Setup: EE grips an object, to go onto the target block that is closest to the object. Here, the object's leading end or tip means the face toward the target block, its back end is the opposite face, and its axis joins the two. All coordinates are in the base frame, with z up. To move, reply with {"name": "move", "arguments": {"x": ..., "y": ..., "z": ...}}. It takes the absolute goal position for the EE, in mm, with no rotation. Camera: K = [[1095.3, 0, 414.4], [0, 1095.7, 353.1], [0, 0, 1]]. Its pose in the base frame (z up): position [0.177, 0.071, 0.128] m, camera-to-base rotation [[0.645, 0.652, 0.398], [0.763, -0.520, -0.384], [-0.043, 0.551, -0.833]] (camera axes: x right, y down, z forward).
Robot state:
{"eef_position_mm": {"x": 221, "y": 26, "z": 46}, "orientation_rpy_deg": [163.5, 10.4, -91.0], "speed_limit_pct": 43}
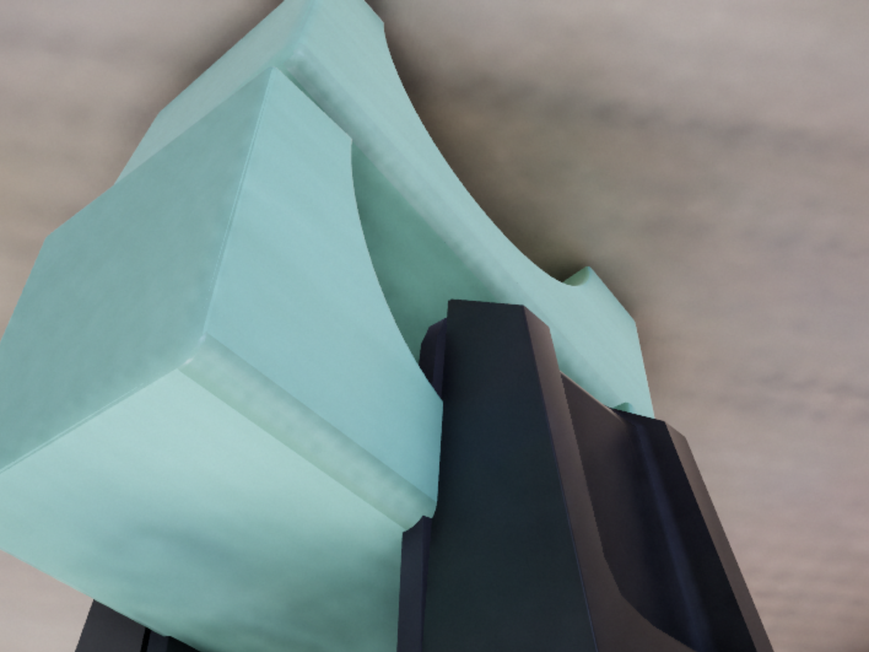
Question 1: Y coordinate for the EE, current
26 mm
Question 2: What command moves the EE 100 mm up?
{"name": "move", "arguments": {"x": 221, "y": 26, "z": 146}}
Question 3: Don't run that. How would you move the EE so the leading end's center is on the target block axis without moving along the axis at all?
{"name": "move", "arguments": {"x": 225, "y": 23, "z": 46}}
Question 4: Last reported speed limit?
43%
